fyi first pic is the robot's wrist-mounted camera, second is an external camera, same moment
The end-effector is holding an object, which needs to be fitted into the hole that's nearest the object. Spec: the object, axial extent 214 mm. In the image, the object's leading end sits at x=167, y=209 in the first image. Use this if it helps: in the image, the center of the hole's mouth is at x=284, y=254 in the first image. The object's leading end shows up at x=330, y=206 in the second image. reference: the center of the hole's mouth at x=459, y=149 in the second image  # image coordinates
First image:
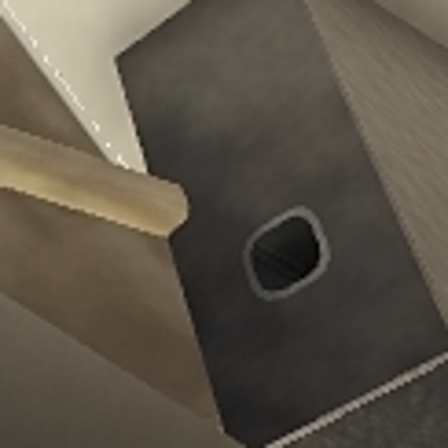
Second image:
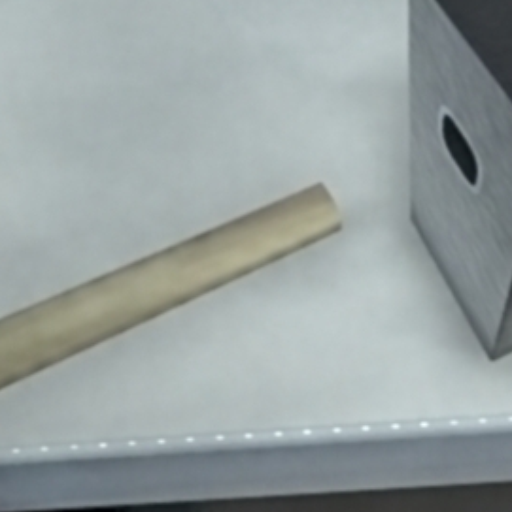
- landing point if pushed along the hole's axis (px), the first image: x=279, y=271
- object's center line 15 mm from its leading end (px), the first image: x=55, y=171
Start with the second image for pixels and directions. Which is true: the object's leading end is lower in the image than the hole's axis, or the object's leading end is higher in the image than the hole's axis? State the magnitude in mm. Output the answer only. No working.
lower, 0.4 mm
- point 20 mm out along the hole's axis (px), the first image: x=148, y=178
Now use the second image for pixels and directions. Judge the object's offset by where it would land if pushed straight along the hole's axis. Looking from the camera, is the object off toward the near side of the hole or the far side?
Near side
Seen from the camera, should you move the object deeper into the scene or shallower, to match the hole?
Deeper
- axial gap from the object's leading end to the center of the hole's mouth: 16.5 mm
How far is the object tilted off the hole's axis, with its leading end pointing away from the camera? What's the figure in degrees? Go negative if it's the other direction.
8
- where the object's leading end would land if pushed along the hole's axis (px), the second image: x=465, y=150
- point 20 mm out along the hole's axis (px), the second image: x=297, y=216
